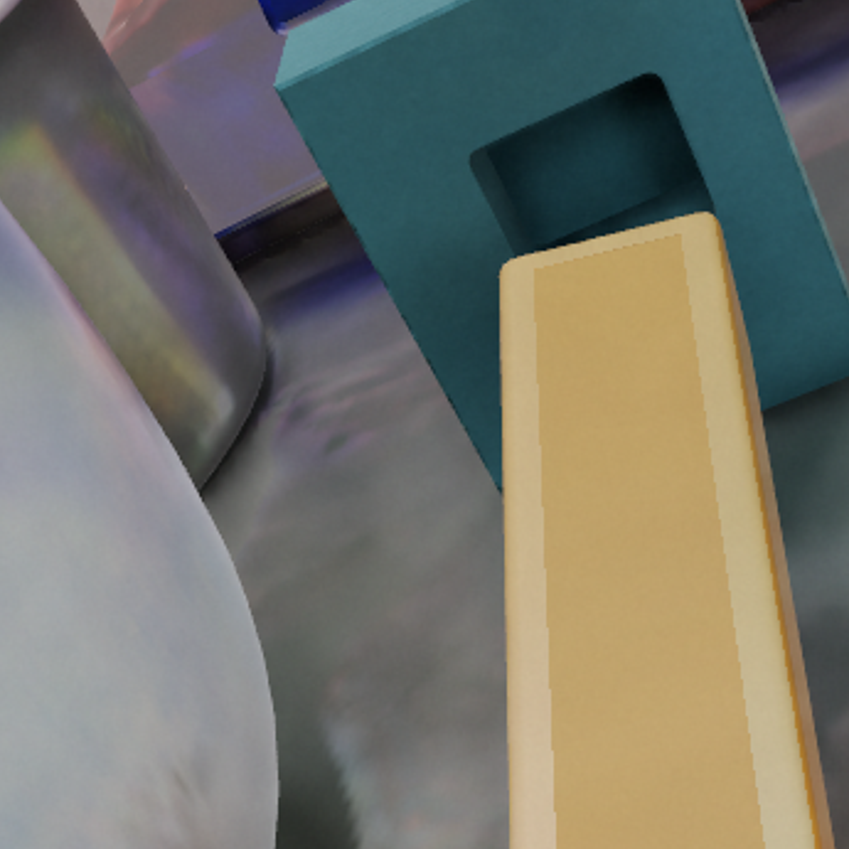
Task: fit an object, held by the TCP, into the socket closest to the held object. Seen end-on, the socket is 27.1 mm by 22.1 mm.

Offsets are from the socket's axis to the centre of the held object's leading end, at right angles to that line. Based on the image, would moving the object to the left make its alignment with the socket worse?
No
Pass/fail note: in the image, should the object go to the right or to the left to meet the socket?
To the left
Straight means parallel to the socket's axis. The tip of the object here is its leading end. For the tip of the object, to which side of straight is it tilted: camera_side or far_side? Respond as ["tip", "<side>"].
["tip", "camera_side"]
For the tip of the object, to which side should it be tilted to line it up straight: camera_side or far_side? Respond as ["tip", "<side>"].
["tip", "far_side"]
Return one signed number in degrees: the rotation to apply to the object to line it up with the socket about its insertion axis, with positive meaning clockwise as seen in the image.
-9
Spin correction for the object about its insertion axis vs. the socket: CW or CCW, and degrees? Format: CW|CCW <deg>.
CCW 9
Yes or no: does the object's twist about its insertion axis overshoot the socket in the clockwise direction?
Yes
